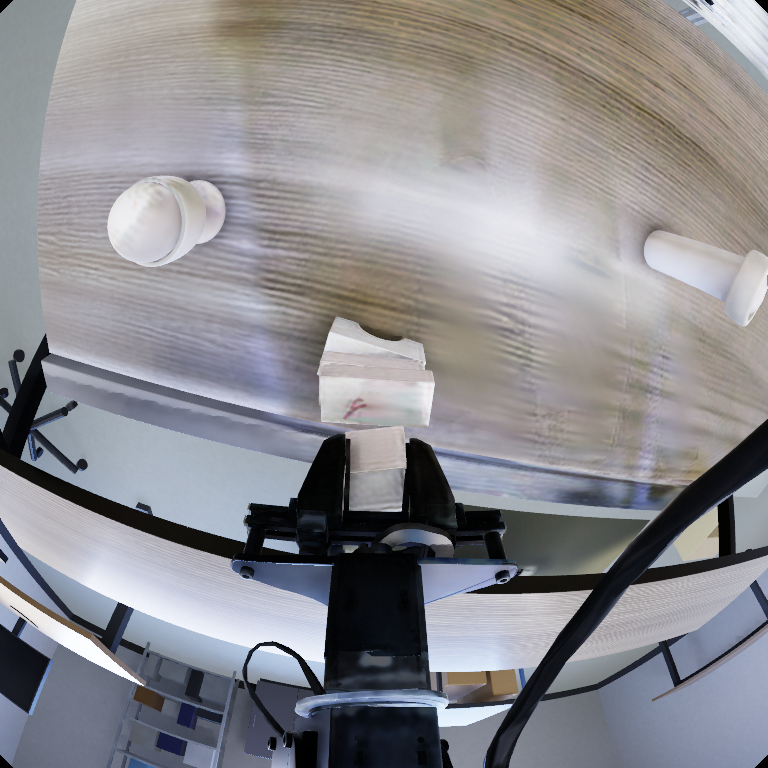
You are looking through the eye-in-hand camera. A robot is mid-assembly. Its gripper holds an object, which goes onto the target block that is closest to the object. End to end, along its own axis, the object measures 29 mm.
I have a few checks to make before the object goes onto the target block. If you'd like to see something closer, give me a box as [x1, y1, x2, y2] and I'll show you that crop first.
[260, 350, 470, 560]
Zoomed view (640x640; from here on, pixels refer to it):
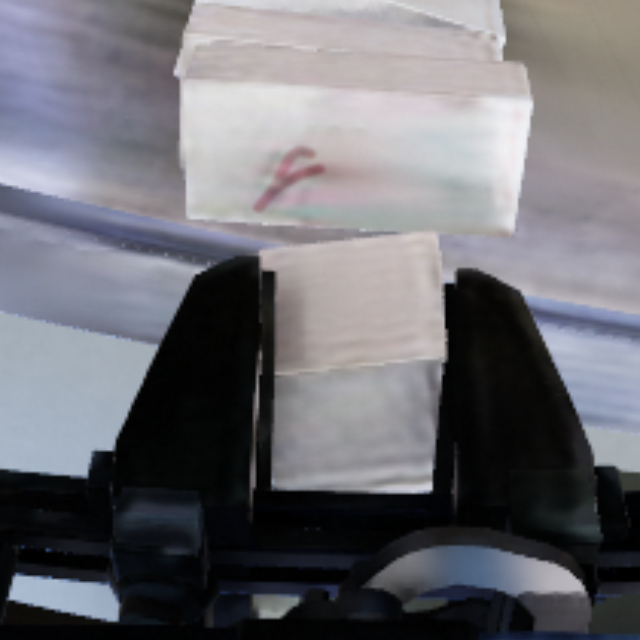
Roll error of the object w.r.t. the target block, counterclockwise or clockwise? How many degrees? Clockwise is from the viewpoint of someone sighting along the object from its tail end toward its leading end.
11° counterclockwise
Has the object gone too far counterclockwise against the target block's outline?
Yes
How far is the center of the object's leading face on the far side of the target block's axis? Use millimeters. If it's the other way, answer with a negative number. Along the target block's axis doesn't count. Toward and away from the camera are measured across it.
13.0
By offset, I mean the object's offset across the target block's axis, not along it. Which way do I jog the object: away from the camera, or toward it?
toward
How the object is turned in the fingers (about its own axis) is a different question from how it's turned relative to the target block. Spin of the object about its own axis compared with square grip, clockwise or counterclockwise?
Counterclockwise
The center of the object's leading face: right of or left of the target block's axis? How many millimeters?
2.4 mm right
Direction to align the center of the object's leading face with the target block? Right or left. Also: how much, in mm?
2.4 mm left
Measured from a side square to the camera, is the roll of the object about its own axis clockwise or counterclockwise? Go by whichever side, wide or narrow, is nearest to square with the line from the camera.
Counterclockwise
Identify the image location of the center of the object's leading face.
[358, 305]
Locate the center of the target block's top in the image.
[353, 163]
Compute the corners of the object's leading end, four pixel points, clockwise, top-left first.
[256, 248], [436, 227], [454, 357], [288, 374]
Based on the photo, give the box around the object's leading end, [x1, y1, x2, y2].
[256, 227, 454, 374]
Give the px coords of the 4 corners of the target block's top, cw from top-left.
[180, 80], [534, 101], [513, 240], [185, 221]
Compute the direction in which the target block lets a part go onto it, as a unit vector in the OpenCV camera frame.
[0.02, -0.49, 0.87]
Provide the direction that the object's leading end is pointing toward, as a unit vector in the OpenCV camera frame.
[-0.01, -0.51, 0.86]
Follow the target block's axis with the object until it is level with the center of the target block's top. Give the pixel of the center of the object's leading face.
[362, 225]
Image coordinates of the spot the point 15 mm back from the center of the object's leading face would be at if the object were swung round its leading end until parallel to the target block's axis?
[355, 367]
